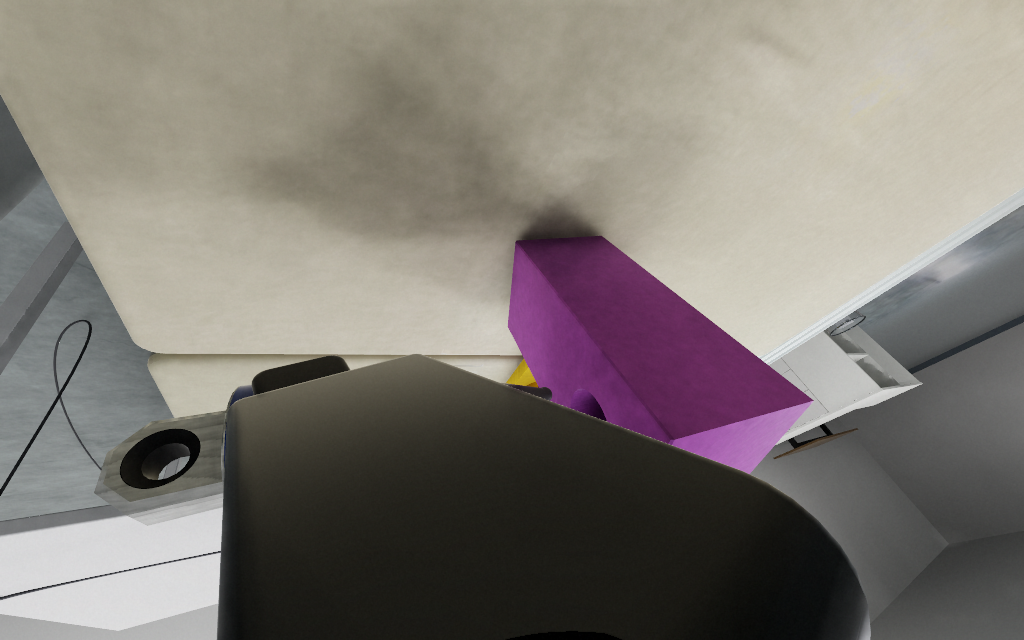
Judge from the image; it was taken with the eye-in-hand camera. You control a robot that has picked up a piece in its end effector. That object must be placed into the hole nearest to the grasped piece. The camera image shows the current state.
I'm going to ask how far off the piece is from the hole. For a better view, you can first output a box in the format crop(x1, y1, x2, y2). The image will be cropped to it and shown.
crop(450, 270, 730, 550)
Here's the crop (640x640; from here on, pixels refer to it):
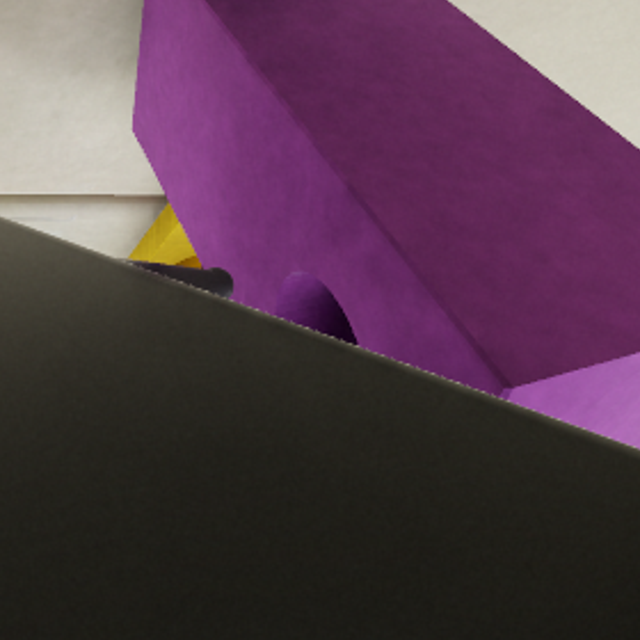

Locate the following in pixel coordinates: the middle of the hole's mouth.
(317, 360)

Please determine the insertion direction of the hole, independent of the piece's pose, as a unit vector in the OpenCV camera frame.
[0.95, -0.12, 0.30]

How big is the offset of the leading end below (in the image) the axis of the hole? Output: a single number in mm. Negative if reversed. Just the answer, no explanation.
-15.4

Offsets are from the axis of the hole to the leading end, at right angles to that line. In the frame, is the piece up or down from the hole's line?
It's up from the line in the frame.

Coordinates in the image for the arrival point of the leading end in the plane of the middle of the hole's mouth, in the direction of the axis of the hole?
(290, 270)

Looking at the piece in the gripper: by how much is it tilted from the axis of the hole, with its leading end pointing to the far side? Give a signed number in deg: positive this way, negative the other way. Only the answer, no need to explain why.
+8.6

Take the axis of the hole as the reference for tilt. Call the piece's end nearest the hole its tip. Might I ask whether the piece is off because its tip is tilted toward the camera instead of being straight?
No

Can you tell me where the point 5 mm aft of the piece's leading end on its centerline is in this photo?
(205, 287)
